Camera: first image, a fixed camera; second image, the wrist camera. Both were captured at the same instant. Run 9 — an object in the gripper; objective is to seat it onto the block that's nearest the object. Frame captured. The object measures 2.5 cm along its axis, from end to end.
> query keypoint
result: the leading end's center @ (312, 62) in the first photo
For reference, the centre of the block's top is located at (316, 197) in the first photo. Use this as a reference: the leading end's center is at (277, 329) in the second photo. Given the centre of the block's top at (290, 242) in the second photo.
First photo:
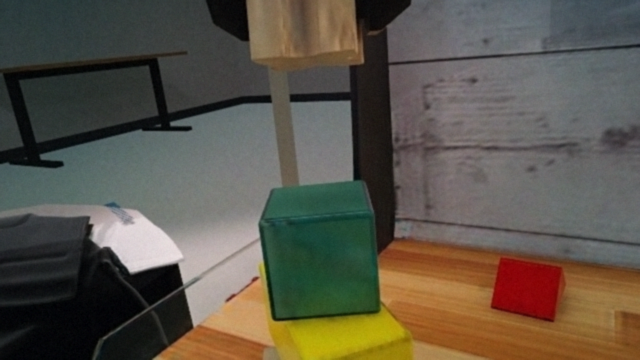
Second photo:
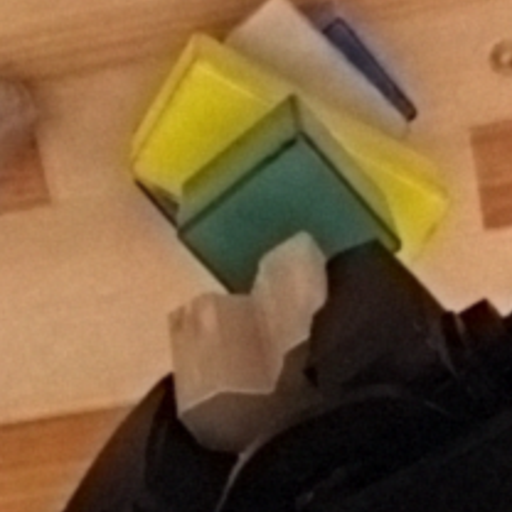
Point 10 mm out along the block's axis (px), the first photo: (312, 163)
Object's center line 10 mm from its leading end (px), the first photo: (309, 21)
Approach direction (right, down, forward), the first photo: [0.10, 0.95, 0.28]
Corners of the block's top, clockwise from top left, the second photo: (172, 236), (301, 130), (406, 248), (279, 348)
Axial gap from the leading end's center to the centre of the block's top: 37 mm
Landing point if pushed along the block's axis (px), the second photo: (270, 243)
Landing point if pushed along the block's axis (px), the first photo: (326, 199)

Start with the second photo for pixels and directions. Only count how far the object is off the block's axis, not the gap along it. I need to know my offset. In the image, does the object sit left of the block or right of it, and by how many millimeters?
Left of it, 3 mm

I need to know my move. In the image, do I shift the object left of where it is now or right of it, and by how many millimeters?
Right of it, 3 mm

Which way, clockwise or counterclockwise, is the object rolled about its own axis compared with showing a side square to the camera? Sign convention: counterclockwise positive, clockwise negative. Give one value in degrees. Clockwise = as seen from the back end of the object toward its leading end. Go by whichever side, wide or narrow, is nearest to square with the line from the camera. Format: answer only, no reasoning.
21

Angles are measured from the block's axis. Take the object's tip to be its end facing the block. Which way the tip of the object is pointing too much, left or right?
It points too much to the left.

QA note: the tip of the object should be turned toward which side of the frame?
Right

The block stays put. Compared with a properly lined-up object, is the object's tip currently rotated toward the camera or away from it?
The tip is rotated 9° toward the camera.

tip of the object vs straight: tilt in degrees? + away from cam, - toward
-9°

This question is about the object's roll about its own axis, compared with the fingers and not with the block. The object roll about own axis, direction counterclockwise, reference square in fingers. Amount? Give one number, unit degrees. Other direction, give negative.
-8

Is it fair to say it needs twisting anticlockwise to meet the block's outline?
Yes

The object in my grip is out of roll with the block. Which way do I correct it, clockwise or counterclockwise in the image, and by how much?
Counterclockwise, by 8°.
